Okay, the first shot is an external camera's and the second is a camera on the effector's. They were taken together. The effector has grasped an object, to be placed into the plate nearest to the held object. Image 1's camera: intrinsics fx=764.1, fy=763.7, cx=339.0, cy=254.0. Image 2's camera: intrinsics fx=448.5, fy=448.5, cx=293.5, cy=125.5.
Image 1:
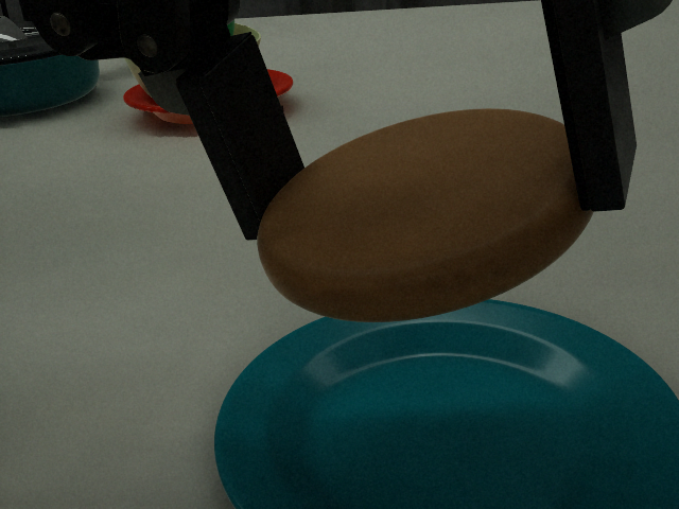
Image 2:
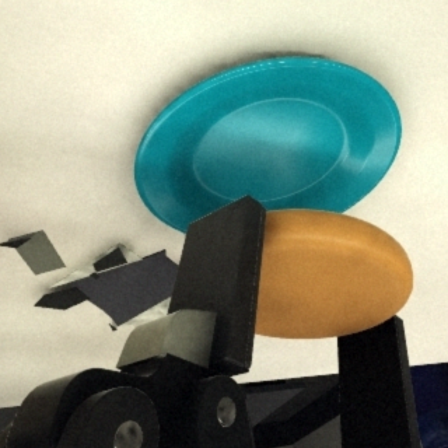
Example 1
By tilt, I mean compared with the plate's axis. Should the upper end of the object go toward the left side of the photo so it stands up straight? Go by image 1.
No
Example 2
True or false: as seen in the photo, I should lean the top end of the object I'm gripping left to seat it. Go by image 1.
False
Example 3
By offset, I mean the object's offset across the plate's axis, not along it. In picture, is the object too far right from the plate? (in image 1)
No
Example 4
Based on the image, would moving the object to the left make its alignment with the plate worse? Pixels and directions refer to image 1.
Yes
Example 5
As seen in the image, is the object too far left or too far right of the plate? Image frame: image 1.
Too far left
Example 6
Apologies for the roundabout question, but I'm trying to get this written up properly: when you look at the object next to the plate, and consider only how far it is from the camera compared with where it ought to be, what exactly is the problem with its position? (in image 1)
It's too far from the camera
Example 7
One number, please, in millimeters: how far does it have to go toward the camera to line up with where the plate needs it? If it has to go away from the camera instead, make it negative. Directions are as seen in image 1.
+2.7 mm
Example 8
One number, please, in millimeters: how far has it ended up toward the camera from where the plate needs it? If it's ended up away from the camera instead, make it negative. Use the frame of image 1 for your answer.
-2.7 mm
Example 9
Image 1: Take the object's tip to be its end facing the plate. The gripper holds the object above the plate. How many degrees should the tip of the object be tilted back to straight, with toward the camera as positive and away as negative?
+6.9°
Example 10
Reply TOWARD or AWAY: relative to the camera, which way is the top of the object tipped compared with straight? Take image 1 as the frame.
TOWARD
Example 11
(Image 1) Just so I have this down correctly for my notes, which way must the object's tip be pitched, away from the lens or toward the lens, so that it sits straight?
Toward
